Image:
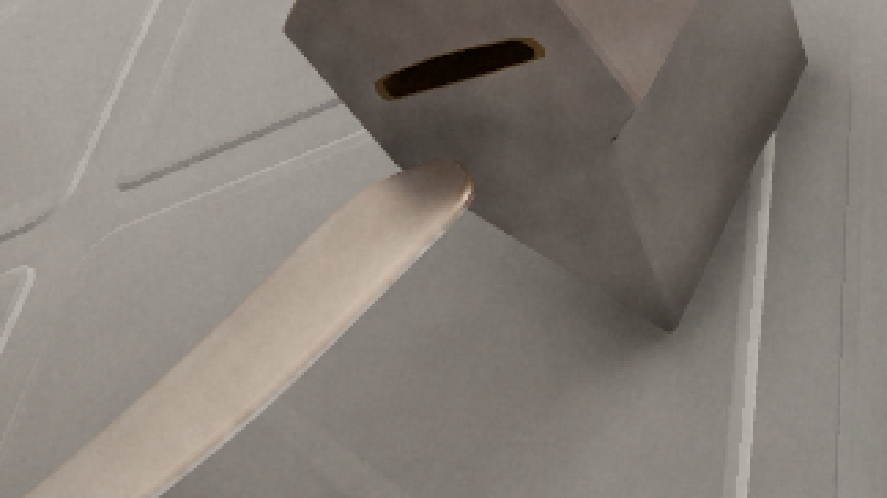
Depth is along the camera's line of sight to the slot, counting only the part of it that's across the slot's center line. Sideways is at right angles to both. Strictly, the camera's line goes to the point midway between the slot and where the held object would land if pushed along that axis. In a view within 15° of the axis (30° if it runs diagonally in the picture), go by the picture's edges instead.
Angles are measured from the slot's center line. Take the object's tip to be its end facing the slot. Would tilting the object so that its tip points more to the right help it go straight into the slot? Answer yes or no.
no

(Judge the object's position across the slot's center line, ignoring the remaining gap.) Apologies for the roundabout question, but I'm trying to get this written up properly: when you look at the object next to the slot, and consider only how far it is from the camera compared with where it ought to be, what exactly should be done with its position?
Move it closer to the camera

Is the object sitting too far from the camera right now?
Yes

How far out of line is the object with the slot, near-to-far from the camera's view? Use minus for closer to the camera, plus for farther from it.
+1.4 mm

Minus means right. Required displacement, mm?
3.9 mm

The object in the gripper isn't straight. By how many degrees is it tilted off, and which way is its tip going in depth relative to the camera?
8°, tip toward the camera

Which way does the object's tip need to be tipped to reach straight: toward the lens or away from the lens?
Away from the lens, by 8°.
